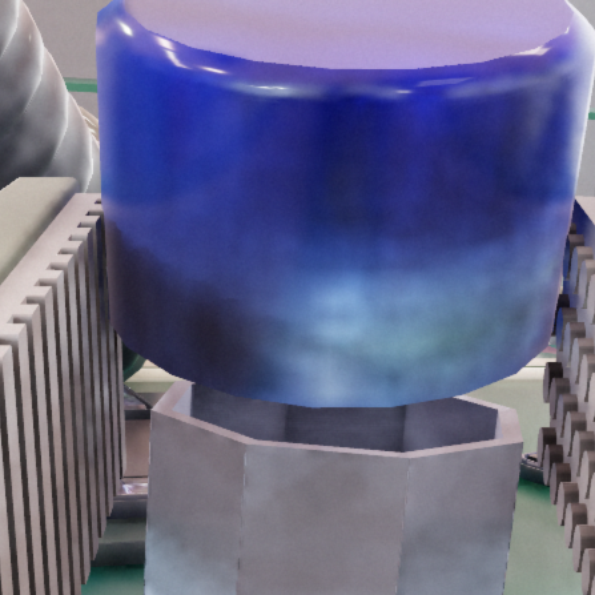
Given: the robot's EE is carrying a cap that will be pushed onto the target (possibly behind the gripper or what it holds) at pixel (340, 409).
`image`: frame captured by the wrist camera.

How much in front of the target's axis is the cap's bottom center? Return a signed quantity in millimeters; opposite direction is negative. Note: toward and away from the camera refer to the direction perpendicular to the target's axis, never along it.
-4.9

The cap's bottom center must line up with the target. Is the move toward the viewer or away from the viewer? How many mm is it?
4.9 mm toward

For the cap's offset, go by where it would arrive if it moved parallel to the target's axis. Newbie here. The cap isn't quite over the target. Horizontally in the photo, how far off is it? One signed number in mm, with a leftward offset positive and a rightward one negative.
+1.5 mm

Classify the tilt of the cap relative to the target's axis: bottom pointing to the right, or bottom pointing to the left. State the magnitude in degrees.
1° right

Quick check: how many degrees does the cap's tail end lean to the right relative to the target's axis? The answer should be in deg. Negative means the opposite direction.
-1

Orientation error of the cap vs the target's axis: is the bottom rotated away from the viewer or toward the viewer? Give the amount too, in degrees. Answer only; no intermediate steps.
16° away

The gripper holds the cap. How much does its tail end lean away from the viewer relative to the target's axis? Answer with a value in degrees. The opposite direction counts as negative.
-16
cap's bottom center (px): (329, 301)
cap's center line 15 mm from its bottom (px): (341, 101)
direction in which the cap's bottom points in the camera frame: [-0.02, 0.78, 0.62]
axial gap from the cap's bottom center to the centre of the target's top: 7.2 mm
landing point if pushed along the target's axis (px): (321, 395)
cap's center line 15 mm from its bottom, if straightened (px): (346, 91)
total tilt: 16°
